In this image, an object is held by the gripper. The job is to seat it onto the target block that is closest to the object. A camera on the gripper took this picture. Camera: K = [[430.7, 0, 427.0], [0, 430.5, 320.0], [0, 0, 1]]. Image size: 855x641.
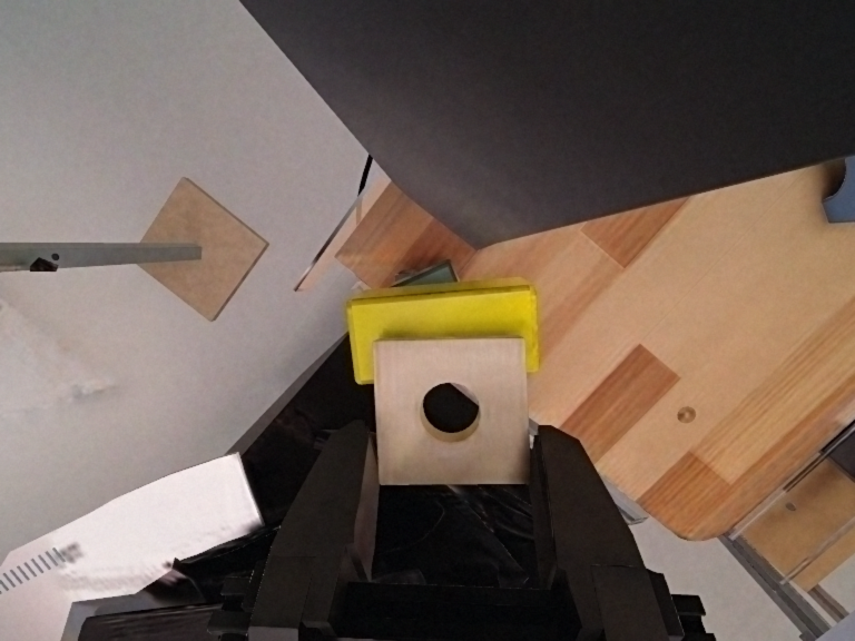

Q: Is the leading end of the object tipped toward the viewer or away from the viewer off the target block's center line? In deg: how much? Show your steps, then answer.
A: If it were straight, the object would be seen about 21° from end-on
It's seen about 13° from end-on
Its rear end leans 21 - 13 = 8° toward the viewer, so its leading end points away from the viewer
So: away, 8°
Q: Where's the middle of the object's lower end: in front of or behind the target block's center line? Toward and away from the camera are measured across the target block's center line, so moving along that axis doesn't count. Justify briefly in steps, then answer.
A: Leading end at (451, 403), target block at (442, 336)
Gap along the axis ≈ 5.9 mm
Pushed straight on, it lands at (451, 397)
Its miss has a component of 59.5 px away from the viewer
Scale that way ≈ 3.02 px/mm
Offset = 59.5 / 3.02 = 19.7 mm
So: behind
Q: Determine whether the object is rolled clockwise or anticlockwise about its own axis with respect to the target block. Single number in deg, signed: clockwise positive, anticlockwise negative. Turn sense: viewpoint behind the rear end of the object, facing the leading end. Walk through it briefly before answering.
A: Across its leading end, its midline runs from (381, 405) to (523, 402)
Matched to the target block, that would run from (381, 408) to (523, 399)
So it's rolled about 2° clockwise
So: 2
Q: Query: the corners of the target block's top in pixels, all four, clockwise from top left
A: (344, 300), (536, 284), (540, 372), (355, 386)
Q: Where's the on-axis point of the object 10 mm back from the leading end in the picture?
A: (450, 411)
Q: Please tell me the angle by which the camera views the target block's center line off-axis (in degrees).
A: 13°
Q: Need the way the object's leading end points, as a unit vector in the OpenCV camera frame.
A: [0.08, -0.03, 1.00]
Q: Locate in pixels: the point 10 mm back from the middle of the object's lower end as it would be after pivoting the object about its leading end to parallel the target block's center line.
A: (451, 416)
